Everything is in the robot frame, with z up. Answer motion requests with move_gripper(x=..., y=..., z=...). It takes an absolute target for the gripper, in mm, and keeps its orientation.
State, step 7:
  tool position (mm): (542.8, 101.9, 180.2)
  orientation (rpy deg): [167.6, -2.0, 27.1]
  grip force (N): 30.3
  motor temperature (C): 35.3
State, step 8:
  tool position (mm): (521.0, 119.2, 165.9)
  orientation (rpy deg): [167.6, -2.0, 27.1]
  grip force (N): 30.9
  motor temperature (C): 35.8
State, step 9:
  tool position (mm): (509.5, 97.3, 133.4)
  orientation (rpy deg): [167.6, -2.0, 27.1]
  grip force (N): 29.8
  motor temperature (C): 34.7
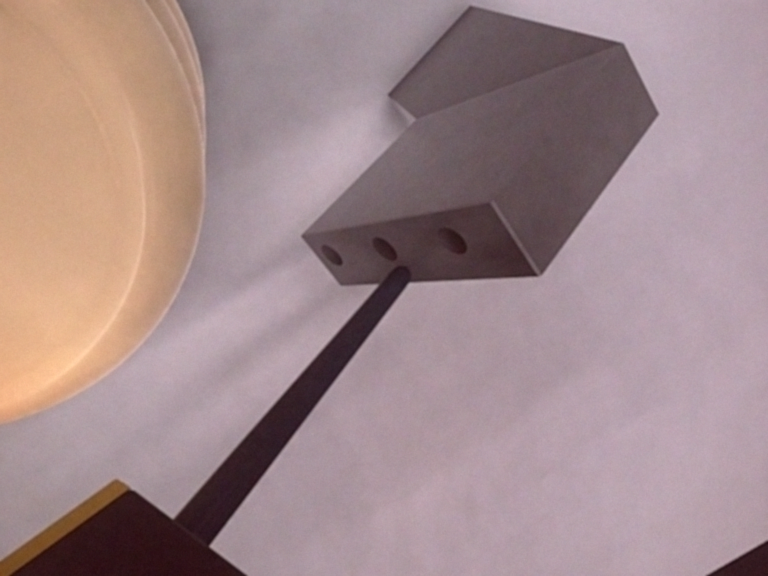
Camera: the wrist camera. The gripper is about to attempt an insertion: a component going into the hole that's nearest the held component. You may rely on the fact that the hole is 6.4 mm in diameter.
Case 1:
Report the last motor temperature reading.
34.7 C
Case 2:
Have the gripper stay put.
move_gripper(x=509.5, y=97.3, z=133.4)
